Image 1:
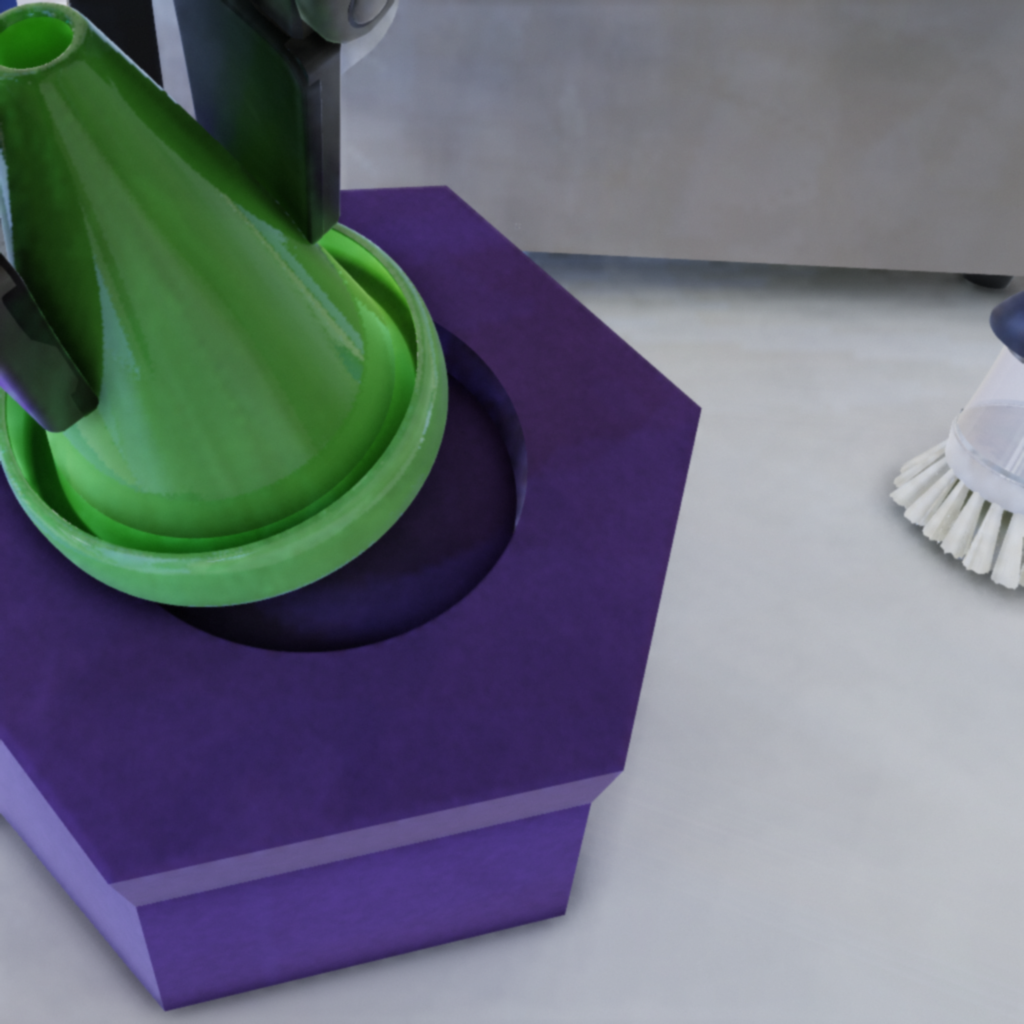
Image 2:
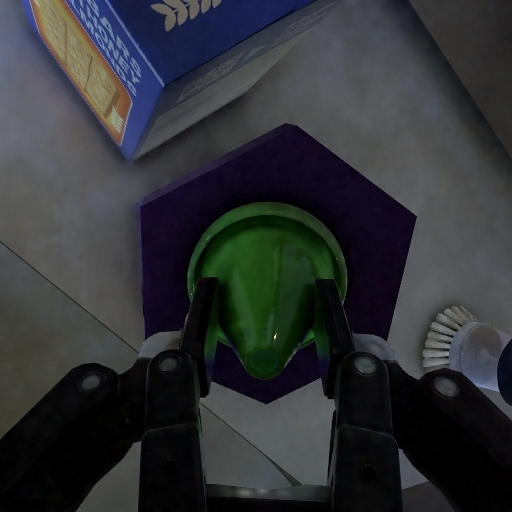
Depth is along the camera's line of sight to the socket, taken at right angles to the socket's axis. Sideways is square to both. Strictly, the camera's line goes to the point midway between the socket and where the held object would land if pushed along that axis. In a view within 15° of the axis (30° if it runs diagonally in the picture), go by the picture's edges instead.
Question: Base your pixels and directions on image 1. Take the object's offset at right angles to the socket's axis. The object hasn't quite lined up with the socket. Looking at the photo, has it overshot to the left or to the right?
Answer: It has overshot to the left.

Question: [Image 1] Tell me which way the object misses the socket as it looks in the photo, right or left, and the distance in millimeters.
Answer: Left, 12.4 millimeters

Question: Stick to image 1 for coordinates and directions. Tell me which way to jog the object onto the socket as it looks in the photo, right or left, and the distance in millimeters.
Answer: Right, 12.4 millimeters

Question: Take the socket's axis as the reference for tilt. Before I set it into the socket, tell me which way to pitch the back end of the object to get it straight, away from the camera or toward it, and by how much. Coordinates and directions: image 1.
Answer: Away from the camera by 3°

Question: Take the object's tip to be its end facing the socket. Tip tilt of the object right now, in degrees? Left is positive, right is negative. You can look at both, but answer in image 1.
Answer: -12°

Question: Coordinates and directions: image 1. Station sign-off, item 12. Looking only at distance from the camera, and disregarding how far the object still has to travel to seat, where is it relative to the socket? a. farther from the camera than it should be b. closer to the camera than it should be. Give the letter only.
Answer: a

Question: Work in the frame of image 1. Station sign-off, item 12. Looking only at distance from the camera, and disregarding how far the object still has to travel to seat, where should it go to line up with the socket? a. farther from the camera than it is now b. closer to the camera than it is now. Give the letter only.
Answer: b

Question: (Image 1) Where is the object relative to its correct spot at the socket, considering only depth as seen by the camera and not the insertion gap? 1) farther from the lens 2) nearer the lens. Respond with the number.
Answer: 1
